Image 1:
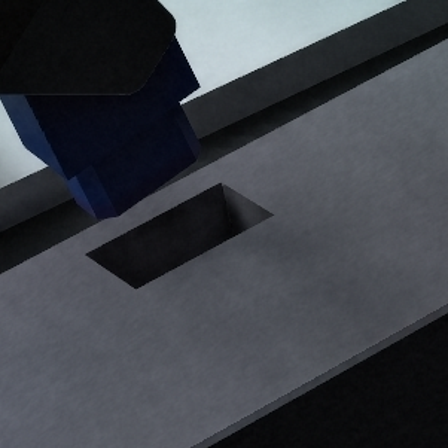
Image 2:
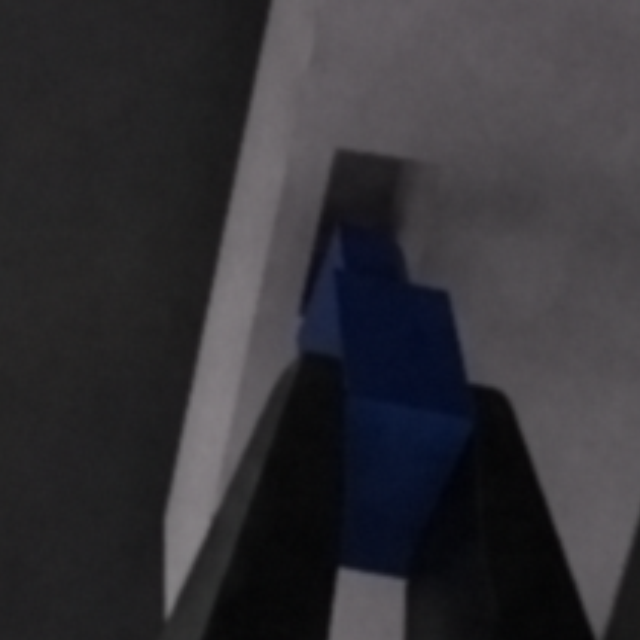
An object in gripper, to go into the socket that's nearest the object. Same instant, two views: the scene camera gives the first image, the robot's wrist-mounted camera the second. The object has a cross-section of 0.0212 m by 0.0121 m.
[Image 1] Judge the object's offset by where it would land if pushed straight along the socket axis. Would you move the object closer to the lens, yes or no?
Yes

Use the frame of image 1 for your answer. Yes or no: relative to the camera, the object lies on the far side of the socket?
Yes

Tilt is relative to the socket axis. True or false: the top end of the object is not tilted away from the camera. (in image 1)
True

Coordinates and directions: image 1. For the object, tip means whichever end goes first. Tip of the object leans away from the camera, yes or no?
Yes

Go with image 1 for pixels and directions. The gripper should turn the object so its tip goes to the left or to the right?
So the tip goes to the left.

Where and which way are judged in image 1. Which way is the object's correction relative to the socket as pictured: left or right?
Right

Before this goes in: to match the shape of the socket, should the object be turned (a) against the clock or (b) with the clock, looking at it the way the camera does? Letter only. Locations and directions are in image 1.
a

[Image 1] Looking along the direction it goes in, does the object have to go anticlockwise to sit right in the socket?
Yes

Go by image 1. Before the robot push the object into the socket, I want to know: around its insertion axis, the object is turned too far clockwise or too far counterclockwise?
Too far clockwise
